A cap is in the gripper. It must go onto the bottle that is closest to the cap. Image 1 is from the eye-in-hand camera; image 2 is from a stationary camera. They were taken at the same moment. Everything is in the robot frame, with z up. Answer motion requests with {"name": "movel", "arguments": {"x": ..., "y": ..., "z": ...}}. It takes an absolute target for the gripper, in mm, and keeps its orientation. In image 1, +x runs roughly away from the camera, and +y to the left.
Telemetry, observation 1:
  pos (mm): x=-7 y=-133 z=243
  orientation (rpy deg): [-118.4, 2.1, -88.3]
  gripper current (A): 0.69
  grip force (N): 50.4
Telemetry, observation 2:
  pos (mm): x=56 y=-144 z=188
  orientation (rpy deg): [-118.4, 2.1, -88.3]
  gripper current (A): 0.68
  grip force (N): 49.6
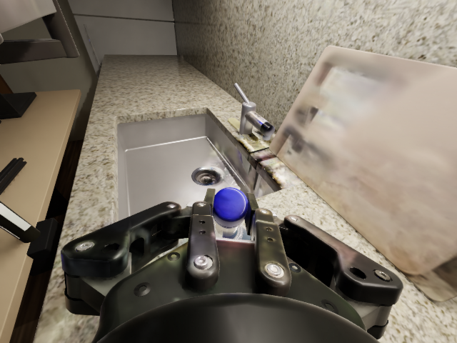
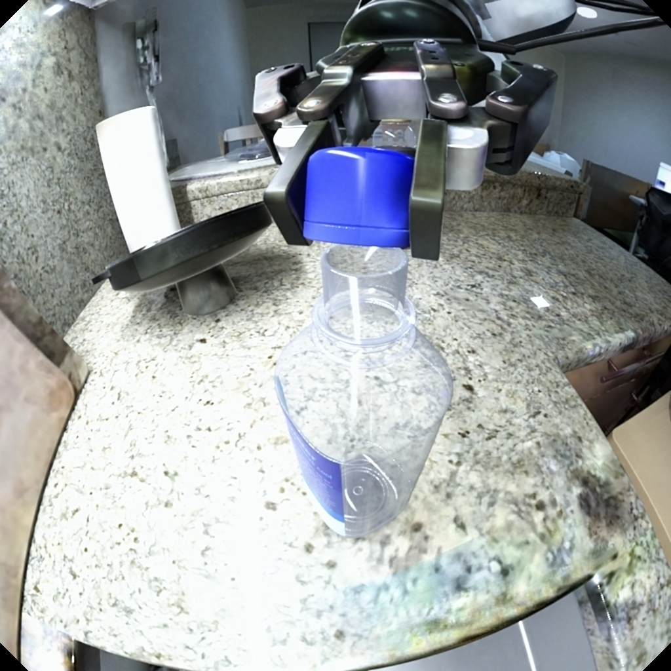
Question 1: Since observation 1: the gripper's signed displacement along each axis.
x=63 y=-11 z=-55
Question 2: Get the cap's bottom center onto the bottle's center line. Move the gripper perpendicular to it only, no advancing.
{"name": "movel", "arguments": {"x": 54, "y": -143, "z": 188}}
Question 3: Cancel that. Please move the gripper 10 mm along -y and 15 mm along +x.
{"name": "movel", "arguments": {"x": 71, "y": -154, "z": 188}}
